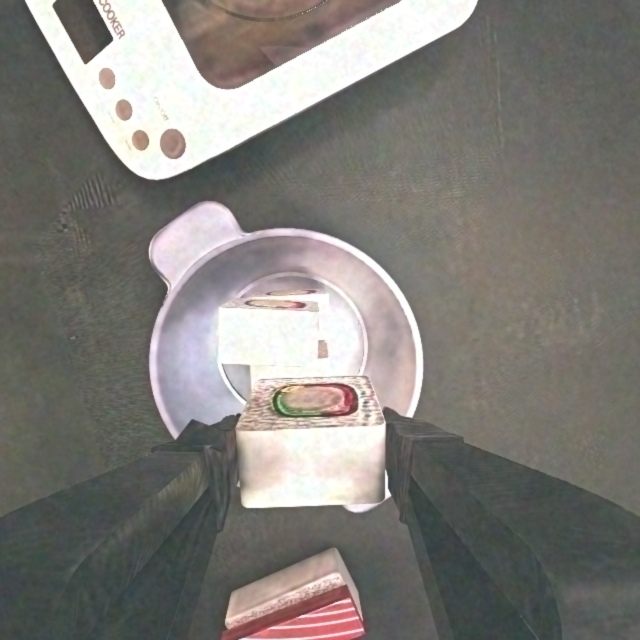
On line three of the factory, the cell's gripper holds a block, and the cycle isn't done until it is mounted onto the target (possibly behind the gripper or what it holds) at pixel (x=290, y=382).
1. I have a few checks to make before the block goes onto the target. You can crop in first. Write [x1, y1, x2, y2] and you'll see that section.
[170, 290, 410, 530]
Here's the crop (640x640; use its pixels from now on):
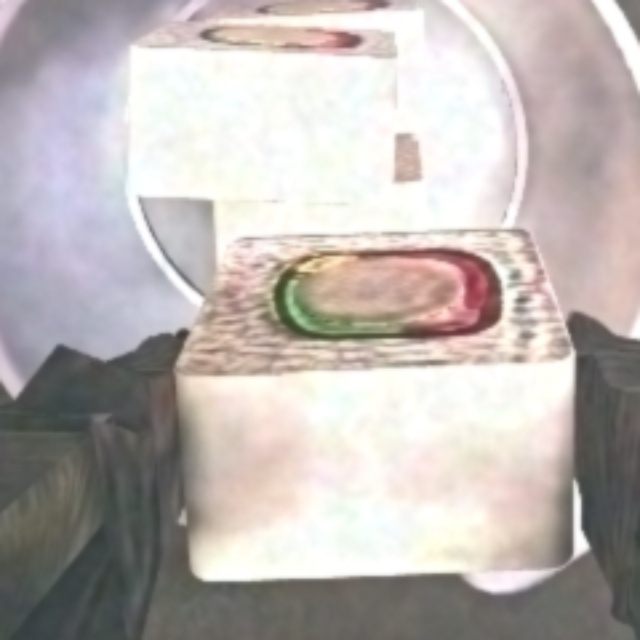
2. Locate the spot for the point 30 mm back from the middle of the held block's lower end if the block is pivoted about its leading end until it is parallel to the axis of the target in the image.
(390, 416)
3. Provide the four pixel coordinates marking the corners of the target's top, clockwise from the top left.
(213, 192), (421, 179), (427, 297), (222, 310)
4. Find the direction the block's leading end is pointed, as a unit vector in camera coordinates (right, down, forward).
[-0.01, -0.21, 0.98]
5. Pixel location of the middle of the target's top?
(321, 245)
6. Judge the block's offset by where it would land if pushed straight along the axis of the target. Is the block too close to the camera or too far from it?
Too close
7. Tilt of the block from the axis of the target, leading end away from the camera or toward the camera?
toward
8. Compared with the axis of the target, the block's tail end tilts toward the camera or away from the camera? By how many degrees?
away, 4 degrees
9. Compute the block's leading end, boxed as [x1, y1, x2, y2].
[233, 226, 528, 390]
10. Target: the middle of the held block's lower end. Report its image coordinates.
(383, 309)
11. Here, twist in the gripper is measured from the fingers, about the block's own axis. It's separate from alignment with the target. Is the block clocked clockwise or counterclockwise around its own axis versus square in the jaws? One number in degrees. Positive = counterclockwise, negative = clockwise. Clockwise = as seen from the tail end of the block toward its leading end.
1
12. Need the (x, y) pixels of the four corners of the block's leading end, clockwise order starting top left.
(233, 236), (527, 226), (528, 381), (243, 390)
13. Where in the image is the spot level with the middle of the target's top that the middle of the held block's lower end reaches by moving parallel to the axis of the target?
(376, 202)
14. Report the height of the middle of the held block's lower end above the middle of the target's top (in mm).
53.0 mm
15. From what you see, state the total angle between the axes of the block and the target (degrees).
4 degrees
